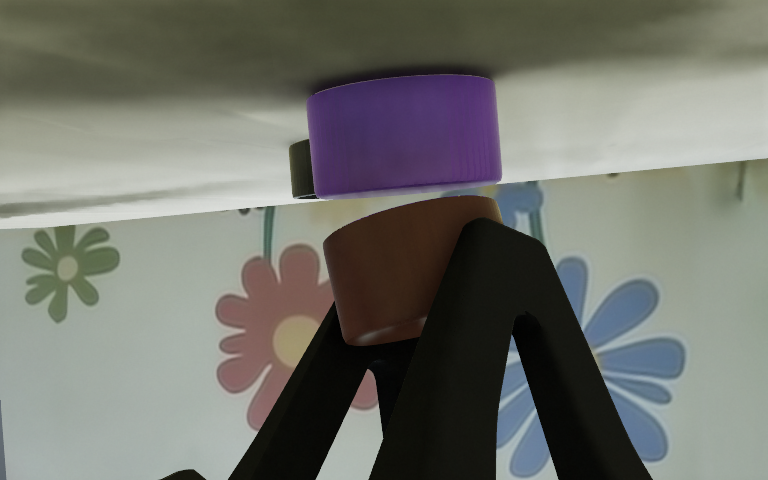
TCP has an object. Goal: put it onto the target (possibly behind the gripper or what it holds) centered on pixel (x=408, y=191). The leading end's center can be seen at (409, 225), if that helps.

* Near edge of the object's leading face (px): (404, 203)
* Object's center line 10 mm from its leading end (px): (424, 284)
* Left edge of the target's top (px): (315, 199)
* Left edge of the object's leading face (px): (322, 246)
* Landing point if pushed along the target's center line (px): (406, 191)
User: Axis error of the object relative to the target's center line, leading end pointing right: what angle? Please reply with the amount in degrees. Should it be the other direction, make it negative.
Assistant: -9
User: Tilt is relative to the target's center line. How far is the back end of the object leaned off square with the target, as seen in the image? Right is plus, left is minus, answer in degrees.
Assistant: 9°
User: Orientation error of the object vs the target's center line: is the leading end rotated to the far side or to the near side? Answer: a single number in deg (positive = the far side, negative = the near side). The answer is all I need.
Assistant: +13
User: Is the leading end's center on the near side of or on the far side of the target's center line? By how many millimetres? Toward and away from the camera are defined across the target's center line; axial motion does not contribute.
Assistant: Hard to tell from this view: probably between 18 mm to the near side and 0 mm. A closer look or another angle would help.
